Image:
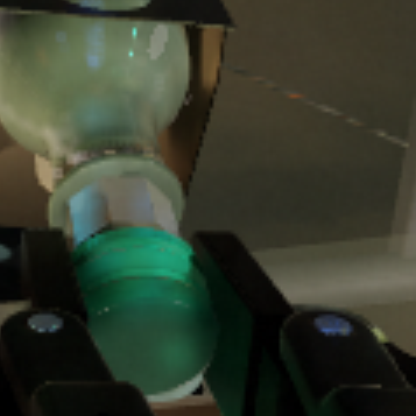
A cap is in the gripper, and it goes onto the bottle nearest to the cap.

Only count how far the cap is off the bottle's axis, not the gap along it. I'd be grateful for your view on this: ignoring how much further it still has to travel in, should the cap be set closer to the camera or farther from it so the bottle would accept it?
farther
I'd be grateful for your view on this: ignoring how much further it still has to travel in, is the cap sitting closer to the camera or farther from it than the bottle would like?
closer
